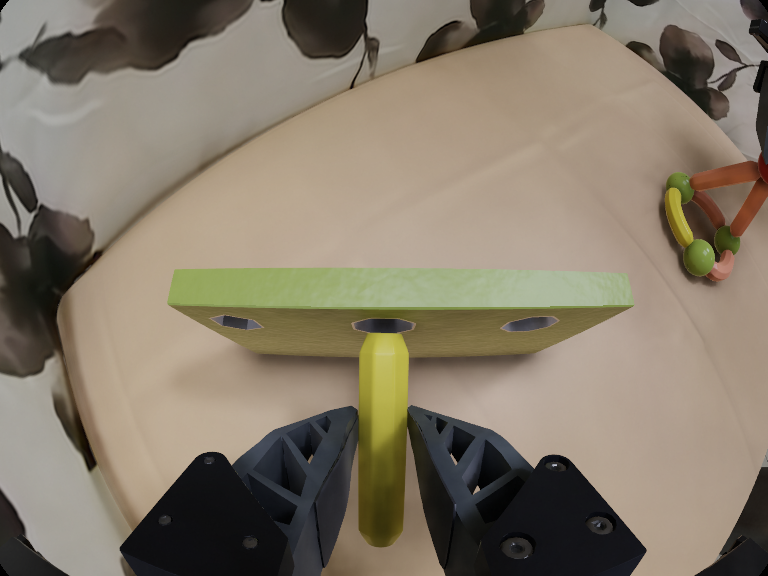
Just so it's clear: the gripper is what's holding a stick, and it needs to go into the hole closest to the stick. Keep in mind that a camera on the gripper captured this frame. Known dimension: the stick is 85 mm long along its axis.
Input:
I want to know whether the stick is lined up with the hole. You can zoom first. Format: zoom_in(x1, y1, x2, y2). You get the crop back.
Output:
zoom_in(300, 290, 530, 520)
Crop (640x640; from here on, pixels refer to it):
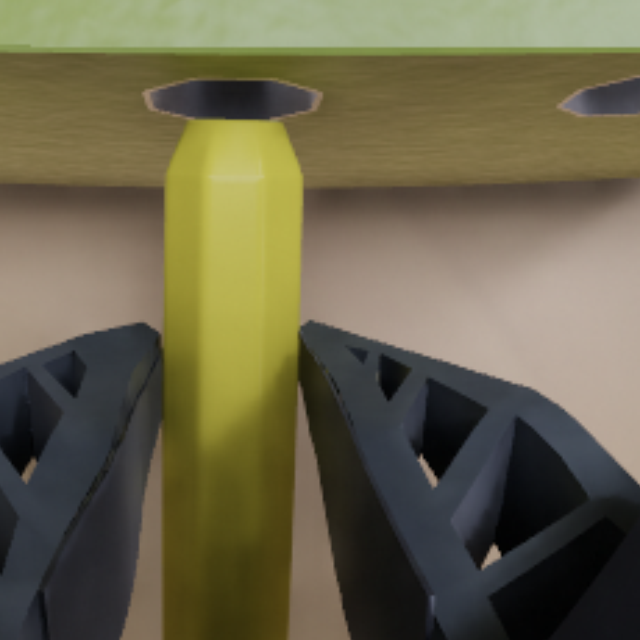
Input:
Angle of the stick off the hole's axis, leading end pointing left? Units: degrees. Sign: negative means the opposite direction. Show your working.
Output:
Leading end at (235,120)
50 mm back along its center line: (227,487)
If it were straight, that would be at (233,510)
The difference has a component of 6.2 px left
At about 7.84 px/mm, that's 6.2 / 7.84 = 0.8 mm
Its rear end leans asin(0.8 / 50) = 1° that way, so its leading end points right
Answer: -1
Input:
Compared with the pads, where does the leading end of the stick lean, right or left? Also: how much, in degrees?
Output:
0 degrees
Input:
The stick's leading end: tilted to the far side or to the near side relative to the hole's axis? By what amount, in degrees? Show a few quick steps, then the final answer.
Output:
If it were straight, the stick would be seen about 77° from end-on
It's seen about 89° from end-on
Its rear end leans 89 - 77 = 12° to the far side, so its leading end points to the near side
Answer: Near side, 12 degrees
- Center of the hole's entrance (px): (232,101)
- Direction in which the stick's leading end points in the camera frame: [0.02, -0.99, 0.16]
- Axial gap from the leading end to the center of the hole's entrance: 3.0 mm
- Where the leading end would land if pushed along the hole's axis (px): (235,97)
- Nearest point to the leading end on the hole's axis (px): (232,123)
